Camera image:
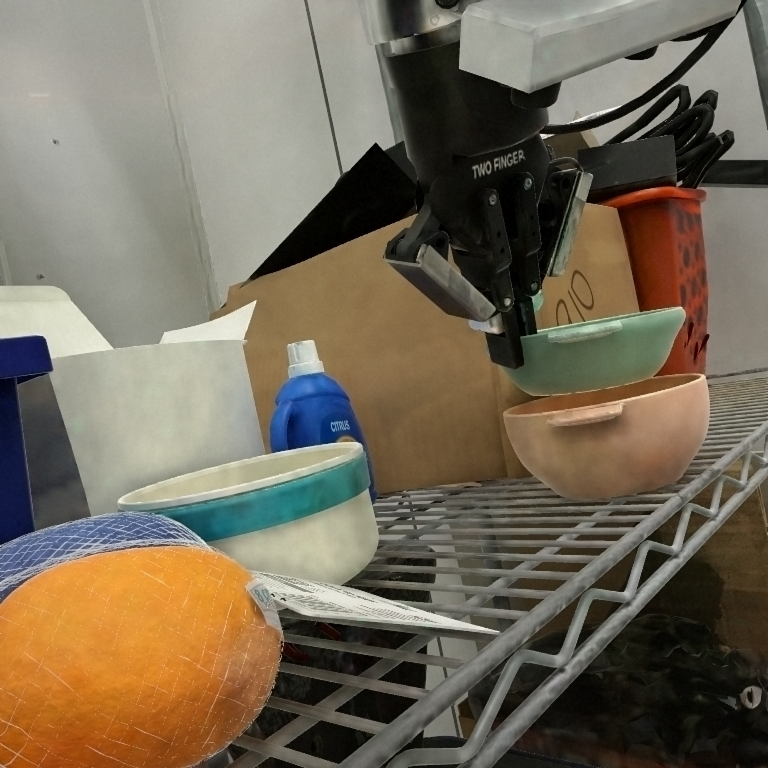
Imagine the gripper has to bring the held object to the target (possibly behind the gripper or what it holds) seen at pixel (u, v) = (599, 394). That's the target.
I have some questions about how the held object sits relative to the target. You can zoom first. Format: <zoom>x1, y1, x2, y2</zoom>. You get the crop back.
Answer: <zoom>368, 180, 768, 580</zoom>
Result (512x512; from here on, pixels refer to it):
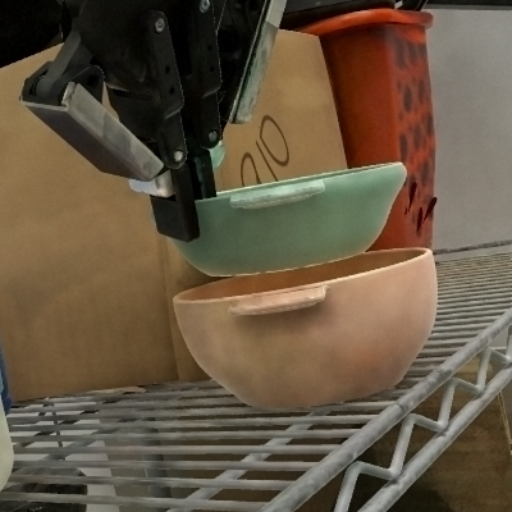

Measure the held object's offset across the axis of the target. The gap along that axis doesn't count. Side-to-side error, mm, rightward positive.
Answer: -3.9 mm

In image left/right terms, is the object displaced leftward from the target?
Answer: Yes

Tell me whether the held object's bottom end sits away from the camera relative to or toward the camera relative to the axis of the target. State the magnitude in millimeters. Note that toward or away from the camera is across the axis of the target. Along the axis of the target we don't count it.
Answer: Hard to tell from this view: somewhere between 3.0 mm toward and 24.0 mm away. I'd look again from closer, or from another side.

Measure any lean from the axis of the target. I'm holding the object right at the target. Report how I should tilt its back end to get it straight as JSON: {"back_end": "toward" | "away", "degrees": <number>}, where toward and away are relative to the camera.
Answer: {"back_end": "away", "degrees": 2}

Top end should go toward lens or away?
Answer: away

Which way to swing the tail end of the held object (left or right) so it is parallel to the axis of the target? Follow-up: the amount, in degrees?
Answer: Left, 2 deg

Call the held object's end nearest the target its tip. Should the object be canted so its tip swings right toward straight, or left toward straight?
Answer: Right
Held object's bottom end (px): (284, 261)
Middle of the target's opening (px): (296, 274)
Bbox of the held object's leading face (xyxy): [203, 246, 370, 277]
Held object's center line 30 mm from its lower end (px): (274, 201)
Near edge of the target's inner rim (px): (299, 286)
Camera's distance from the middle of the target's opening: 45.0 cm
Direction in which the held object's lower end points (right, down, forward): [0.18, 0.98, 0.05]
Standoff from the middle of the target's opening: 6.0 mm
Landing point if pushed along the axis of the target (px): (287, 273)
